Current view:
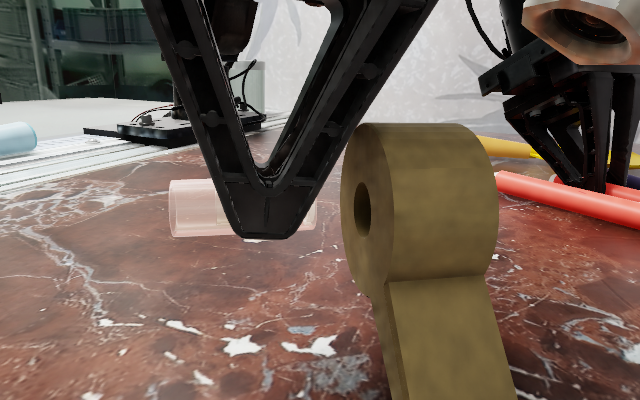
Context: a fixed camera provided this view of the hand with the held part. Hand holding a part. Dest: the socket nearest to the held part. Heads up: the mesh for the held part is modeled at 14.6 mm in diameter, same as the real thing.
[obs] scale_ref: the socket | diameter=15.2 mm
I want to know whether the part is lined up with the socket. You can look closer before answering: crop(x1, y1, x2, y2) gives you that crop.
crop(110, 40, 380, 310)
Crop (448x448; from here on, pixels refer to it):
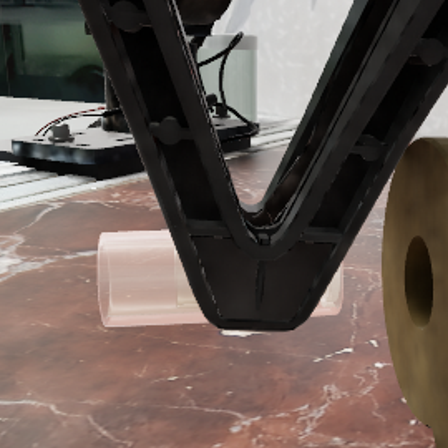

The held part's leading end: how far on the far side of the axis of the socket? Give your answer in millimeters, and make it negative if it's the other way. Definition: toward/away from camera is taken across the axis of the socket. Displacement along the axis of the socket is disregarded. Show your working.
Leading end at [335, 271], socket at [418, 282]
Gap along the axis ≈ 13.3 mm
Pushed straight in, it lands at [414, 268]
Its miss has a component of 3.3 px away from the camera
Scale that way ≈ 1.85 px/mm
Offset = 3.3 / 1.85 = 1.8 mm
Final answer: 1.8

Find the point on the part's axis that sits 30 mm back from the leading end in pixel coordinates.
[143, 278]

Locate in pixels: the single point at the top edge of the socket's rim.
[416, 235]

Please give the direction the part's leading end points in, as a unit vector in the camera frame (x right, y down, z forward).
[0.98, -0.03, 0.20]

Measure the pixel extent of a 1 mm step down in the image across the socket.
6.1

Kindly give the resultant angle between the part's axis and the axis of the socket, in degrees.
1°
